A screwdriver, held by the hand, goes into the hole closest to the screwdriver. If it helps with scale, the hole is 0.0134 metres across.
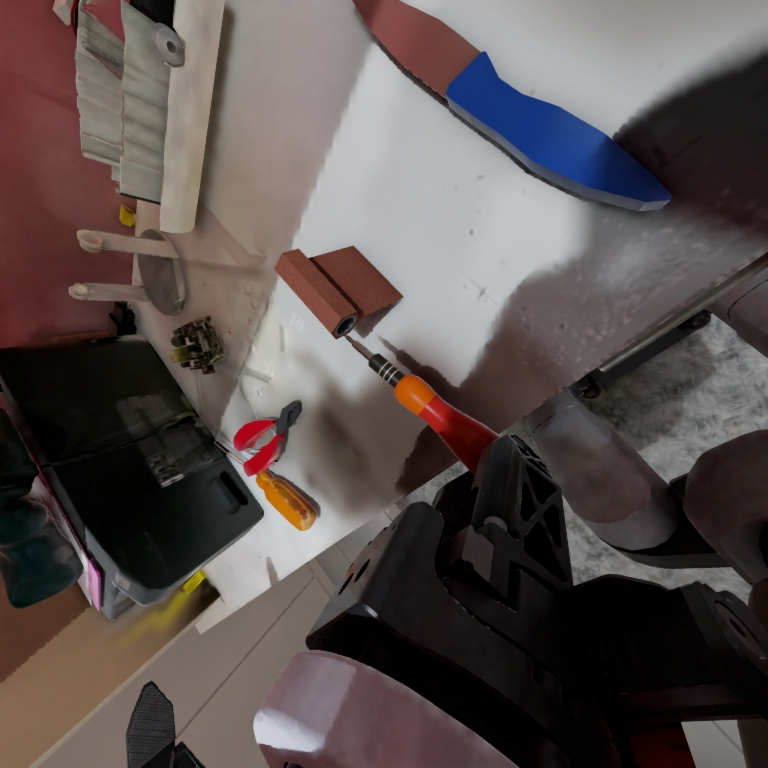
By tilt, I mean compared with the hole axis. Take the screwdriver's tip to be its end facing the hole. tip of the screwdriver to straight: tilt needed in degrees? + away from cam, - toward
-2°
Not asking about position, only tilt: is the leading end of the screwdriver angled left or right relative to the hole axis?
left
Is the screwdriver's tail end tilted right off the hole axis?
yes
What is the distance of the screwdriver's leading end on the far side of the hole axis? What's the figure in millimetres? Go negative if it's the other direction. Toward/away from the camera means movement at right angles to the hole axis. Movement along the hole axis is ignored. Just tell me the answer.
-10
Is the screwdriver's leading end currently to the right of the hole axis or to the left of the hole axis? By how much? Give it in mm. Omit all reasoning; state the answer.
left, 4 mm
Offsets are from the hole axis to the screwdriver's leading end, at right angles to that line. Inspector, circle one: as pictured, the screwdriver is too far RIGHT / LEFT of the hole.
Left
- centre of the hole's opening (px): [346, 325]
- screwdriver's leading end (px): [343, 334]
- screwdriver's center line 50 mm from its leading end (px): [412, 392]
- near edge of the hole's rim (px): [342, 322]
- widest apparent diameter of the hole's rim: 22 px
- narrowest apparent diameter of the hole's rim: 10 px
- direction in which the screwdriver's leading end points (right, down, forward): [-0.74, -0.64, 0.21]
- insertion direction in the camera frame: [-0.65, -0.74, 0.18]
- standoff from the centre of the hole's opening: 7 mm
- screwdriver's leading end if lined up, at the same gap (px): [353, 334]
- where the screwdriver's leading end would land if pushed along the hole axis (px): [335, 325]
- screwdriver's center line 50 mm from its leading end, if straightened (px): [403, 401]
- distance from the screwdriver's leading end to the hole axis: 11 mm
